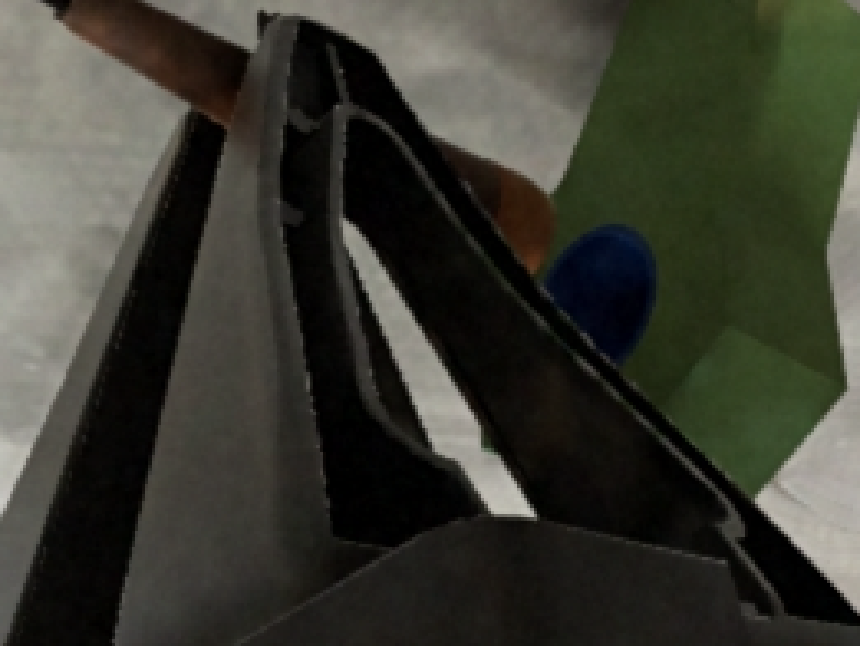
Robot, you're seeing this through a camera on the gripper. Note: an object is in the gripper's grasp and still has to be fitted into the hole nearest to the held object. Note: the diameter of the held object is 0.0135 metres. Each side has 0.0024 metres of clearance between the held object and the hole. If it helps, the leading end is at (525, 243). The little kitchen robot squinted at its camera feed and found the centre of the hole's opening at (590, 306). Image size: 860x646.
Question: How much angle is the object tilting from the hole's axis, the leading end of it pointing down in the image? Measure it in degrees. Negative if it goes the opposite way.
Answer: 1
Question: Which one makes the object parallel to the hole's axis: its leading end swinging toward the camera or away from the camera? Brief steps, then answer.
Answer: Leading end at (525, 243)
50 mm back along its center line: (171, 52)
If it were straight, that would be at (156, 58)
The difference has a component of 9.8 px toward the camera
At about 3.53 px/mm, that's 9.8 / 3.53 = 2.8 mm
Its tail end leans asin(2.8 / 50) = 3° that way, so its leading end points away from the camera
Answer: Toward
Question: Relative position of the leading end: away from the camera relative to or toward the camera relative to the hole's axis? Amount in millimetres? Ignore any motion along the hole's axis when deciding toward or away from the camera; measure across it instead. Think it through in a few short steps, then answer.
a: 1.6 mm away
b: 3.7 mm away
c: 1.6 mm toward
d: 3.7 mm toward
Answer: Leading end at (525, 243), hole at (590, 306)
Gap along the axis ≈ 9.9 mm
Pushed straight in, it lands at (584, 273)
Its miss has a component of 19.8 px away from the camera
Scale that way ≈ 5.35 px/mm
Offset = 19.8 / 5.35 = 3.7 mm
Answer: b
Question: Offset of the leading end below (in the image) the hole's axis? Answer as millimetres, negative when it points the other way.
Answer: -3.2
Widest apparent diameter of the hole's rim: 156 px
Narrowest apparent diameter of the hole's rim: 99 px
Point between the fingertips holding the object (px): (277, 88)
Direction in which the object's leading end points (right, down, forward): [0.69, 0.35, 0.63]
